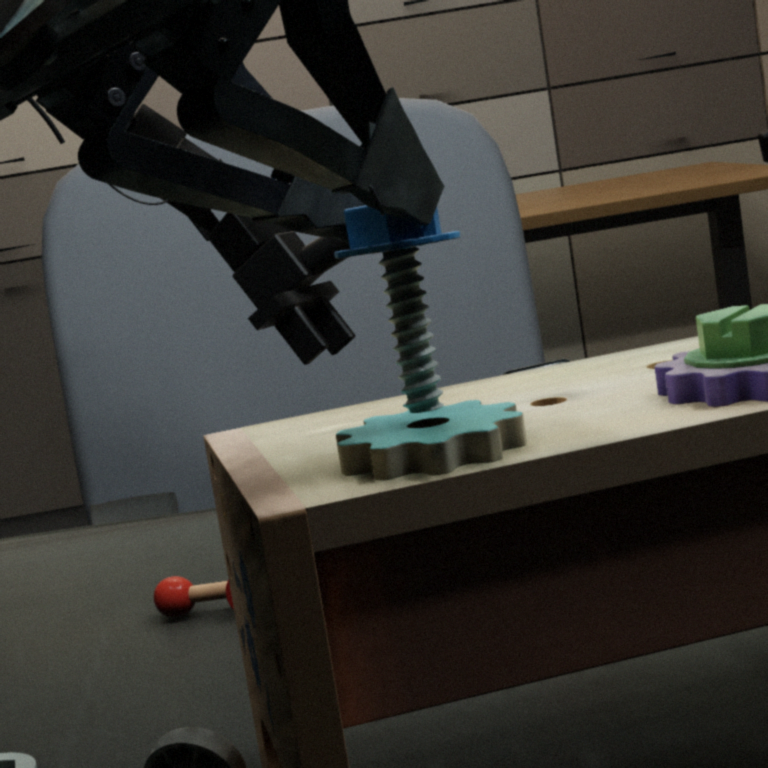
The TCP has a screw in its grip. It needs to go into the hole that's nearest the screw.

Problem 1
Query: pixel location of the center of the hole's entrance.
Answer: (428, 422)
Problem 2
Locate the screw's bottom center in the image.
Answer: (425, 410)
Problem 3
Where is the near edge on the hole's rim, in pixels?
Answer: (428, 427)
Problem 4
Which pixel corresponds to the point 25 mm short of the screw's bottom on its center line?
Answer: (410, 321)
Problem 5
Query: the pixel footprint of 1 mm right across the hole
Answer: 3.6
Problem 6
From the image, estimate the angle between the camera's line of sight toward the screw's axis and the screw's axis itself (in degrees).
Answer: 83
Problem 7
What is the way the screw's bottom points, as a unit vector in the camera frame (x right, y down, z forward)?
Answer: [0.17, 0.98, 0.09]
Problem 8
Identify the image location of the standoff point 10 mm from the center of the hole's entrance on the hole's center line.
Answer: (422, 387)
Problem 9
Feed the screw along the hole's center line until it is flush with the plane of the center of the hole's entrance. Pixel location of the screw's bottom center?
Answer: (427, 421)
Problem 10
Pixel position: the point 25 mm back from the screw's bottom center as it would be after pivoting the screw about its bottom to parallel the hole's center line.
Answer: (411, 322)
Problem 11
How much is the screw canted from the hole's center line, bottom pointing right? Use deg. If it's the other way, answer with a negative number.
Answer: 1
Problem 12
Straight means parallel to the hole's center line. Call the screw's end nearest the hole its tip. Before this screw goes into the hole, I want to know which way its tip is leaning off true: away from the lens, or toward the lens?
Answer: Toward the lens
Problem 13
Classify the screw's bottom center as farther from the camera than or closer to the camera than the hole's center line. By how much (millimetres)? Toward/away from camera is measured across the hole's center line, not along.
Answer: 1.8 mm farther
